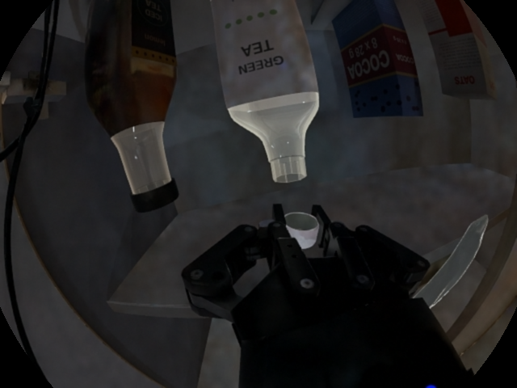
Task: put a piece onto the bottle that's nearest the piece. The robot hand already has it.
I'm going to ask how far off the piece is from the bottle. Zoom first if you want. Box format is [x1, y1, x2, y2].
[240, 130, 350, 240]
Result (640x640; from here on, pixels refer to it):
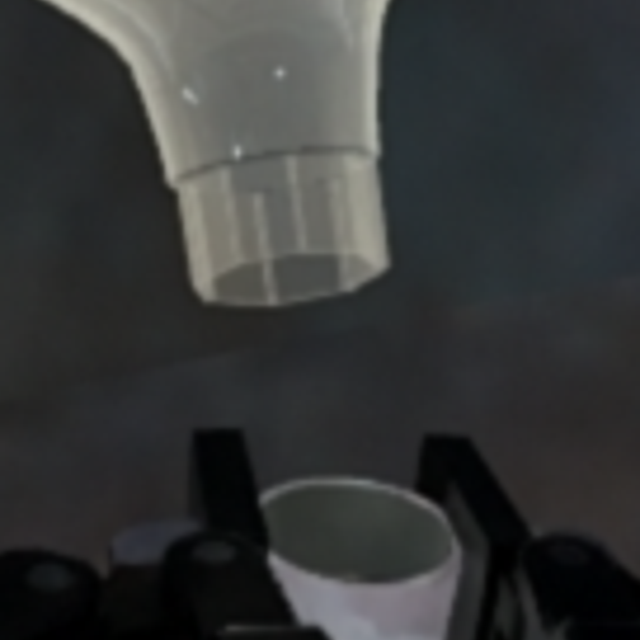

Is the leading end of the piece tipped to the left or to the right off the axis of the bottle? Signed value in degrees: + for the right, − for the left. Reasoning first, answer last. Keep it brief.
Leading end at [354, 529]
10 mm back along its center line: [344, 591]
If it were straight, that would be at [359, 592]
The difference has a component of 14.6 px to the left
At about 7.15 px/mm, that's 14.6 / 7.15 = 2.0 mm
Its rear end leans asin(2.0 / 10) = 12° that way, so its leading end points to the right
So: 12

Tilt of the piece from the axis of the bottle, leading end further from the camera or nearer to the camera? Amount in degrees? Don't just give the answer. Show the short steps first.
Leading end at [354, 529]
10 mm back along its center line: [344, 591]
If it were straight, that would be at [359, 592]
The difference has a component of 1.1 px further from the camera
At about 3.72 px/mm, that's 1.1 / 3.72 = 0.3 mm
Its rear end leans asin(0.3 / 10) = 2° that way, so its leading end points nearer to the camera
So: nearer, 2 deg
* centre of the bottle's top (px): [289, 275]
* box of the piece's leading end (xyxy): [242, 478, 463, 590]
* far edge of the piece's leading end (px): [347, 478]
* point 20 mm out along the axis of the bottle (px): [307, 422]
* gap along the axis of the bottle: 35.9 mm
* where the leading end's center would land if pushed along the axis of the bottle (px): [326, 273]
